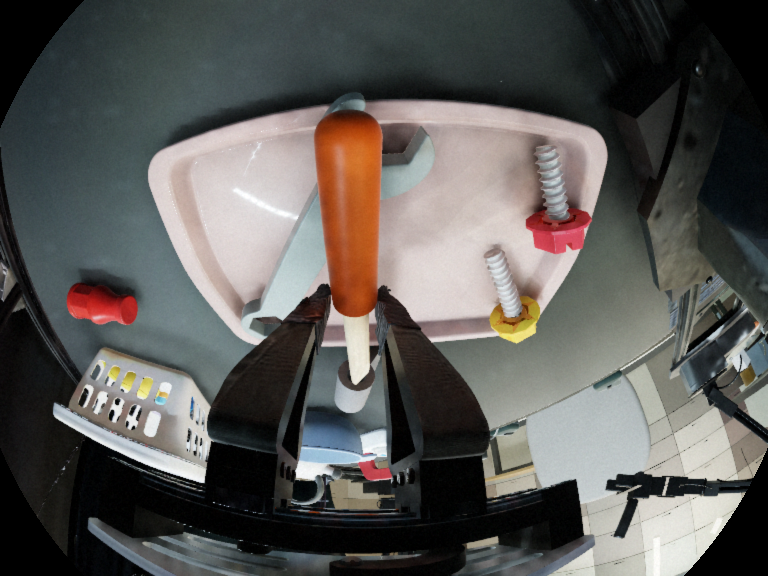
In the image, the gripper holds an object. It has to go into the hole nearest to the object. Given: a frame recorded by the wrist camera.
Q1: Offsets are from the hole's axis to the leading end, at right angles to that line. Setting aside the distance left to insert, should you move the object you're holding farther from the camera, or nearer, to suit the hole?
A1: Farther
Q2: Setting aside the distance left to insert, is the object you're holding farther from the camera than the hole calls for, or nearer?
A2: Nearer
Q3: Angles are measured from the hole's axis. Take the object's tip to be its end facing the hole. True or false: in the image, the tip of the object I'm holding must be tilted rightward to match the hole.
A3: False
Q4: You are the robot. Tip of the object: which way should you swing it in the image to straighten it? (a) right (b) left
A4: b
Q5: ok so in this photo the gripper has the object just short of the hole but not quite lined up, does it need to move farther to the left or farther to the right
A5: farther to the left
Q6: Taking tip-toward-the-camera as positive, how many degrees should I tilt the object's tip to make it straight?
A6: 3 degrees
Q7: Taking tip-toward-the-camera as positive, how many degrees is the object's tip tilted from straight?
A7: -3 degrees
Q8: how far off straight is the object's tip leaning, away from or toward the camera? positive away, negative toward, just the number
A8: +3°
